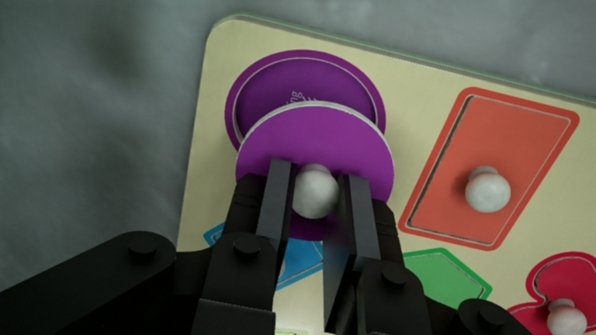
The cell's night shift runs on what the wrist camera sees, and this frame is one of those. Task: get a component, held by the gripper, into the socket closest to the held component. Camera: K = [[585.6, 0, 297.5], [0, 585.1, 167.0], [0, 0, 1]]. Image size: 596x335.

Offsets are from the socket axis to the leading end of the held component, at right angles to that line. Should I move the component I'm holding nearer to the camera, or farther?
I should move it farther.

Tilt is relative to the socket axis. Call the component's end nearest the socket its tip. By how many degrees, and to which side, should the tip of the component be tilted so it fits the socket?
2° to the right

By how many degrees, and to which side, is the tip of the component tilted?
2° to the left

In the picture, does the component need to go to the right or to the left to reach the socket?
It needs to go to the left.

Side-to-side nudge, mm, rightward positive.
-4.4 mm

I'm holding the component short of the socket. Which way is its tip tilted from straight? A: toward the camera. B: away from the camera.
B
